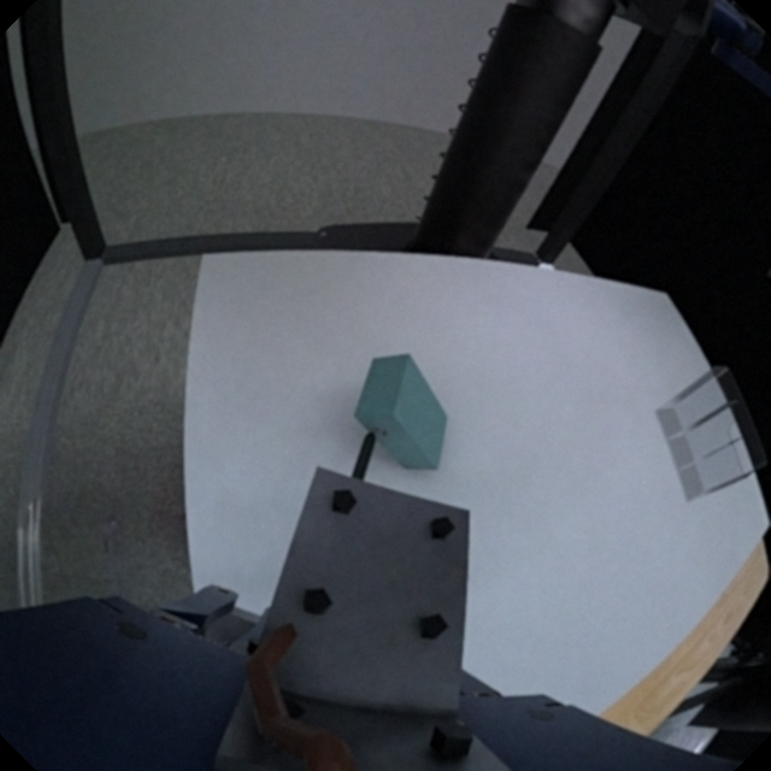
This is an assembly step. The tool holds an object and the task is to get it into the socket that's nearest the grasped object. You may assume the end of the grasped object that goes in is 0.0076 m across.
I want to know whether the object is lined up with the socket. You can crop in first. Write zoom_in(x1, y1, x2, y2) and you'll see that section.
zoom_in(290, 360, 420, 490)
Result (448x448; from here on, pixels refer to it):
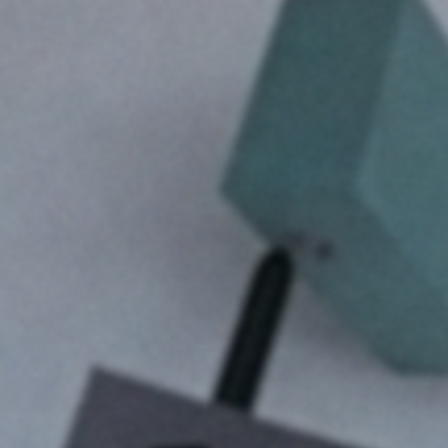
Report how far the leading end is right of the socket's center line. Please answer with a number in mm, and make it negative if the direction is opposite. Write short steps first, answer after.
Leading end at [282, 249], socket at [308, 246]
Gap along the axis ≈ 0.6 mm
Pushed straight in, it lands at [282, 246]
Its miss has a component of 24.6 px left
Scale that way ≈ 5.8 px/mm
Offset = 24.6 / 5.8 = 4.2 mm
Answer: -4.2
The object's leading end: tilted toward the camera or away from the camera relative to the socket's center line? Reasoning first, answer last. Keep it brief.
If it were straight, the object would be seen about 65° from end-on
It's seen about 56° from end-on
Its back end leans 65 - 56 = 9° toward the camera, so its leading end points away from the camera
Answer: away
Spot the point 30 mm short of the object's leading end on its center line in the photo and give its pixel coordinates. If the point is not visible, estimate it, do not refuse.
[234, 396]
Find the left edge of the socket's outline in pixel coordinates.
[283, 239]
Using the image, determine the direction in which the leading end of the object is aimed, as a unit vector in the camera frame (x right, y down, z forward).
[0.23, -0.71, 0.67]
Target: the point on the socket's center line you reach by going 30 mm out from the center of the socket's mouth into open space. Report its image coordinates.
[263, 406]
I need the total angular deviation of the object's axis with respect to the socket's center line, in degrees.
9°
